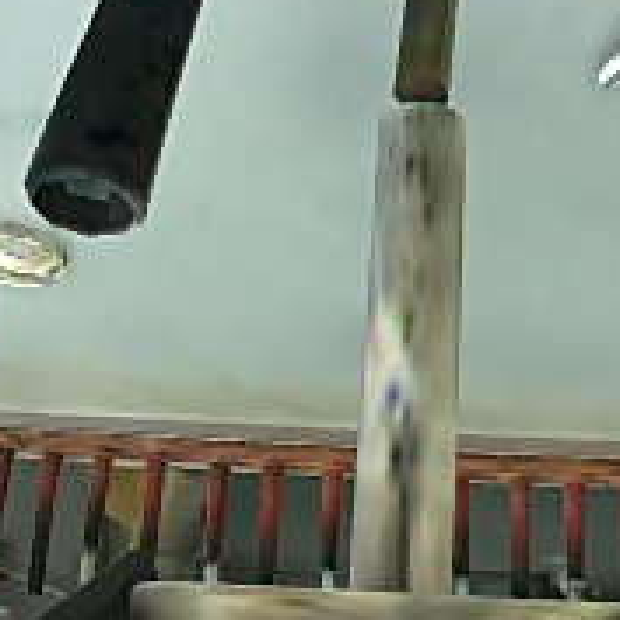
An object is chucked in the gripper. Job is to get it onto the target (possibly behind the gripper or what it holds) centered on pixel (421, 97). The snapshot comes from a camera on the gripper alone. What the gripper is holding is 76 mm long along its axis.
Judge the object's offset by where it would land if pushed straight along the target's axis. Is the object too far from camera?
Yes
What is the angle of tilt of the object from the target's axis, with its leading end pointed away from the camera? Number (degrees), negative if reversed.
-5.8
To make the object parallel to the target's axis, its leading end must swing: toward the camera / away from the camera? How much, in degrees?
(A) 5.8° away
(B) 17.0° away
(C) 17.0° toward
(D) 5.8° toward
A
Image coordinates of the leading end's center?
(422, 124)
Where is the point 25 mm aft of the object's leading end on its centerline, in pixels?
(415, 284)
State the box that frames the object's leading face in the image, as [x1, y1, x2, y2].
[379, 101, 466, 146]
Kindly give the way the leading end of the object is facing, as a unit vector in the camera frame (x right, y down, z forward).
[0.05, -0.97, 0.25]
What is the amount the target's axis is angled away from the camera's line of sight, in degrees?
50.3
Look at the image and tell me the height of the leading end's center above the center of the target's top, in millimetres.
3.7
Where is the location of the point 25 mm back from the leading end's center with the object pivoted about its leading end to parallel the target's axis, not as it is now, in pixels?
(412, 276)
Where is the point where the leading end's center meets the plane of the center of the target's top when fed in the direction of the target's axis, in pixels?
(424, 105)
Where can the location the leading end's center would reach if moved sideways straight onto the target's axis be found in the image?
(419, 116)
